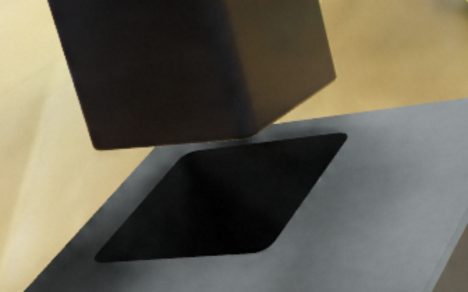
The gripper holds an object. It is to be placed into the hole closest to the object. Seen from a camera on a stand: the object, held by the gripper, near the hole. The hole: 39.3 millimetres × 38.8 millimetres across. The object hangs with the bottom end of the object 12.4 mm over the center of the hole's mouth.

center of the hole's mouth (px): (221, 196)
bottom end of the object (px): (218, 114)
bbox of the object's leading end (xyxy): [87, 77, 343, 153]
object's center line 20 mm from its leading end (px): (190, 8)
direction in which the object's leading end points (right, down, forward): [0.23, 0.91, 0.36]
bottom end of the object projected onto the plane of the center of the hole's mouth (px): (242, 171)

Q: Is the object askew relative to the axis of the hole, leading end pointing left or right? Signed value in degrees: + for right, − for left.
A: -9

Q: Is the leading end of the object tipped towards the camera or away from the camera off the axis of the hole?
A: towards

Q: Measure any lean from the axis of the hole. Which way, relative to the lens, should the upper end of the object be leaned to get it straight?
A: Toward the lens

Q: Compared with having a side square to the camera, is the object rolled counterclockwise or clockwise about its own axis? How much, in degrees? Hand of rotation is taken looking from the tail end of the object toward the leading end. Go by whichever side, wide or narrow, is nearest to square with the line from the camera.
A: clockwise, 35°

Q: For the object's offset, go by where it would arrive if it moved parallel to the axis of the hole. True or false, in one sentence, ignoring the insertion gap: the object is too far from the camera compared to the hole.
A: True, it is too far from the camera.
